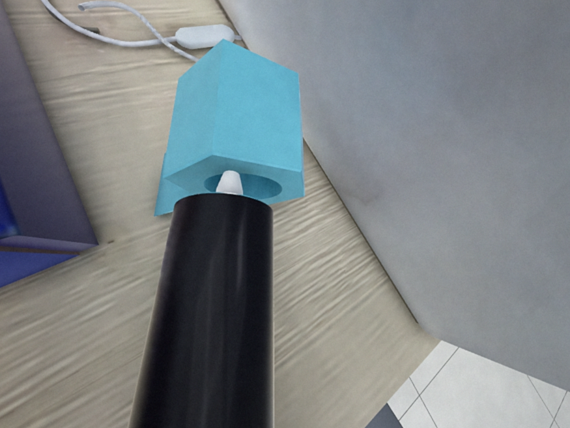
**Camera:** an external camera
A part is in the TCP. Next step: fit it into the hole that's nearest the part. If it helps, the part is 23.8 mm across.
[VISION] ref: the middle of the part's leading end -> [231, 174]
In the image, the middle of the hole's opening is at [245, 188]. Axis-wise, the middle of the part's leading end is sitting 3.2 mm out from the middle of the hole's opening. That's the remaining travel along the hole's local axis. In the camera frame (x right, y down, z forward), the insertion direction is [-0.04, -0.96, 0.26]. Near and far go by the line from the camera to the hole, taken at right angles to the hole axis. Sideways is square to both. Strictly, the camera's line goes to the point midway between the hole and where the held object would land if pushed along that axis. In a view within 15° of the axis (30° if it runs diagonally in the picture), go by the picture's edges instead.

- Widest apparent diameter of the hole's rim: 79 px
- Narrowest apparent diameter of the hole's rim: 26 px
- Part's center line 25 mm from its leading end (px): [223, 264]
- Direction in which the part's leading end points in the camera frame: [-0.08, -0.92, 0.39]
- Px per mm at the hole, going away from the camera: 0.9
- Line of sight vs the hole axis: 70°
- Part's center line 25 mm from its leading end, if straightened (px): [225, 265]
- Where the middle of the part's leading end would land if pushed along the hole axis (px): [232, 164]

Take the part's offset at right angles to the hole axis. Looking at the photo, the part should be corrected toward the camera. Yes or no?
No

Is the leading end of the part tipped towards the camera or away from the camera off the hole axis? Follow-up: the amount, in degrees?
8° away

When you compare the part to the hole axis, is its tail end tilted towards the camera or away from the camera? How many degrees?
8° towards
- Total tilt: 8°
